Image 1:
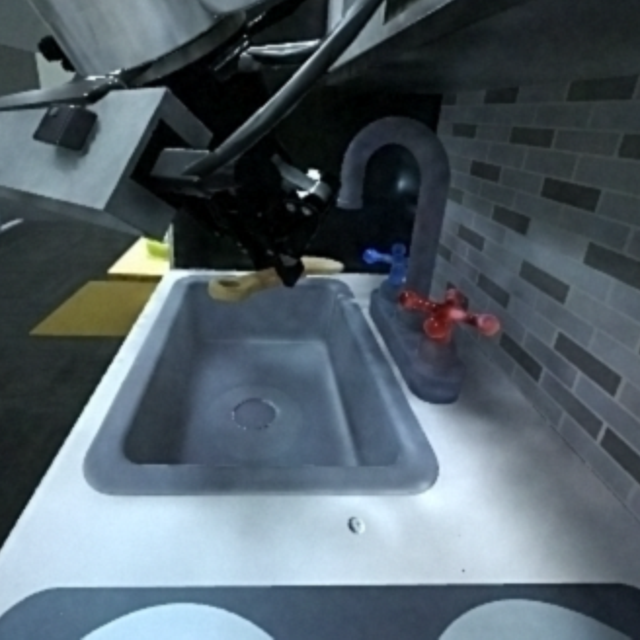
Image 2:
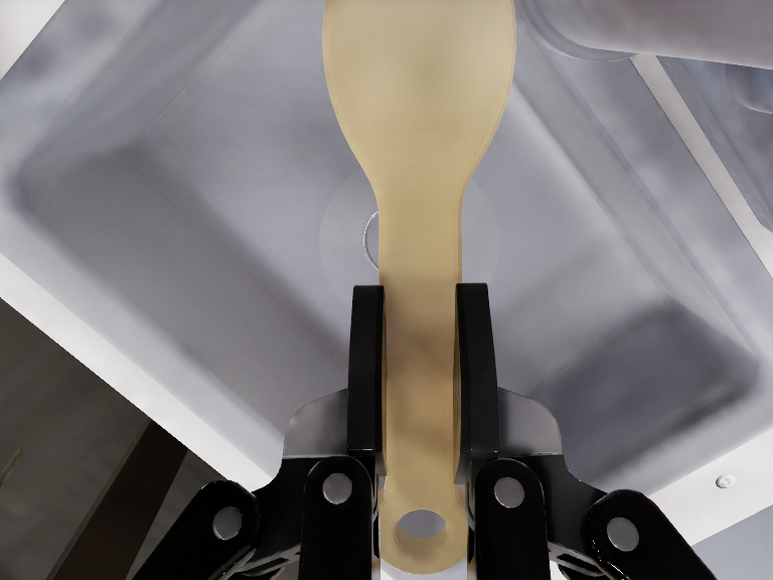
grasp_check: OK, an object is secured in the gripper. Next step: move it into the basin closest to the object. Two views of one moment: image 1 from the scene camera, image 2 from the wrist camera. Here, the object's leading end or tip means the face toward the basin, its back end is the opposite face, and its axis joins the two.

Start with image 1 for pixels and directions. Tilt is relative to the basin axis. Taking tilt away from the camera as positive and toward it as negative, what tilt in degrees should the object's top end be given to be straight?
-7°
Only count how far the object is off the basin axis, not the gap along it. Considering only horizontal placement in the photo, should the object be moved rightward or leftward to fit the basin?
It should be moved leftward.
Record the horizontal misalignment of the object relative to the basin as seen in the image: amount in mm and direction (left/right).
15.8 mm right
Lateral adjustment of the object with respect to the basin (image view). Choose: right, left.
Left
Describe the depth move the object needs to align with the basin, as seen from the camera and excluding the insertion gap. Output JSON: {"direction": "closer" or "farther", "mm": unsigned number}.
{"direction": "closer", "mm": 20.3}
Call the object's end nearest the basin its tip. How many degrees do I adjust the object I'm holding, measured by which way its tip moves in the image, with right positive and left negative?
4°
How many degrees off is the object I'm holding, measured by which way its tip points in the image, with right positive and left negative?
-4°
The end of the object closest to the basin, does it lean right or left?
It leans left.
